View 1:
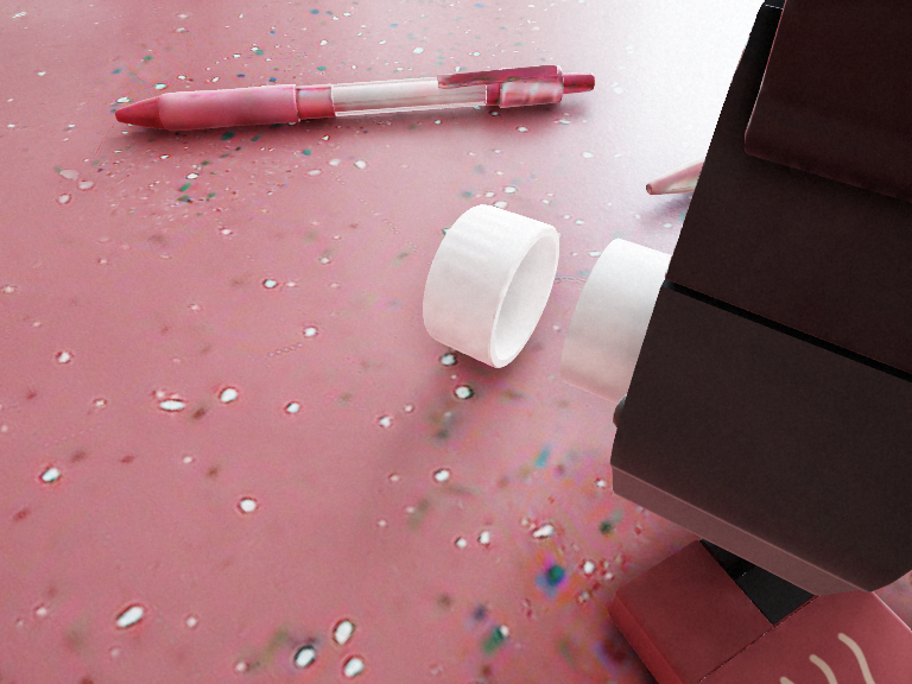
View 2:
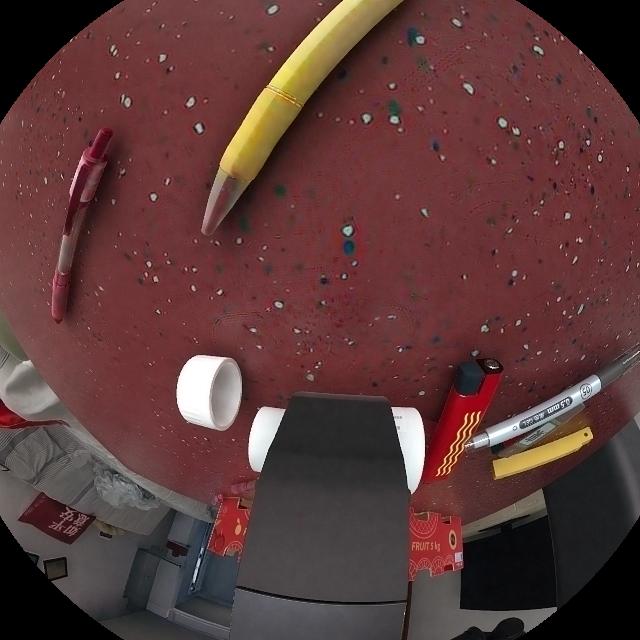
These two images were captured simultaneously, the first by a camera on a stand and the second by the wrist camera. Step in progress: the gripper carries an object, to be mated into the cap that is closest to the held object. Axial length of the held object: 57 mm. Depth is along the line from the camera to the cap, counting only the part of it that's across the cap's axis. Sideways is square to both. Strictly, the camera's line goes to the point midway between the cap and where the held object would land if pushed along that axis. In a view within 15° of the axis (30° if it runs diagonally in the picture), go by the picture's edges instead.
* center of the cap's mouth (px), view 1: (526, 298)
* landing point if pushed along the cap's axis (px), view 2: (223, 431)
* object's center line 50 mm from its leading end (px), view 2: (394, 451)
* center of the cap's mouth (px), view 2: (227, 394)

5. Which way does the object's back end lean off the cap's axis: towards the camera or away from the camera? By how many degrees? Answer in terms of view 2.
towards, 0.9°
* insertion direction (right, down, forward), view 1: [-0.86, -0.37, 0.36]
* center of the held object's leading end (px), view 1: (592, 311)
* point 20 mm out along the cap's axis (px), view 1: (620, 335)
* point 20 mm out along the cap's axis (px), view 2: (273, 401)
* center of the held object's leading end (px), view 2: (261, 439)
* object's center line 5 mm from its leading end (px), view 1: (620, 321)
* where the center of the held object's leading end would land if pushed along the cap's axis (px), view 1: (507, 278)
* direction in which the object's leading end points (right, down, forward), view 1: [-0.86, -0.36, 0.36]

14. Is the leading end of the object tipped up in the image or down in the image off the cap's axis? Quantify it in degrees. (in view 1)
down, 1.0°
